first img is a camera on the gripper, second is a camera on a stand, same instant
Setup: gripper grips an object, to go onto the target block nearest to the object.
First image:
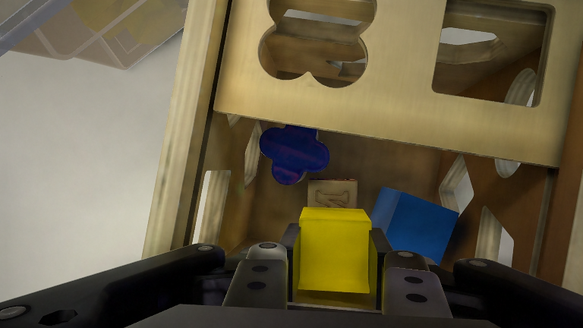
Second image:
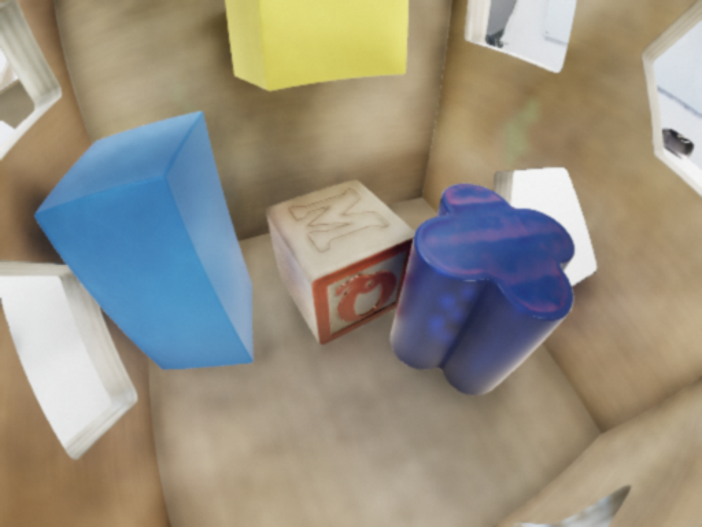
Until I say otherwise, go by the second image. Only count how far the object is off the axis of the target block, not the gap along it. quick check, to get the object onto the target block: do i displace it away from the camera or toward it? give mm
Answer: toward the camera, 11.7 mm

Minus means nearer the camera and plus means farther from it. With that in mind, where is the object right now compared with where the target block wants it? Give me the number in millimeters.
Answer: +11.7 mm

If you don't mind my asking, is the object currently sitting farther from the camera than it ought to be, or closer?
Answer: farther

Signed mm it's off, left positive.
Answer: 5.2 mm

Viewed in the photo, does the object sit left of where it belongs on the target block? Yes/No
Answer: Yes

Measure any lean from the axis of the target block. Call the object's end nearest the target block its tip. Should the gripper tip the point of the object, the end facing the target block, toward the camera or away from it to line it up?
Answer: Away from it

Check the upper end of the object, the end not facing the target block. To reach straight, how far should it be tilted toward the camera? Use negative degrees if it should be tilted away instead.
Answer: 3°

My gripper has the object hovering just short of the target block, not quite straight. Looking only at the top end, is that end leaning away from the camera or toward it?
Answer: Away from the camera.
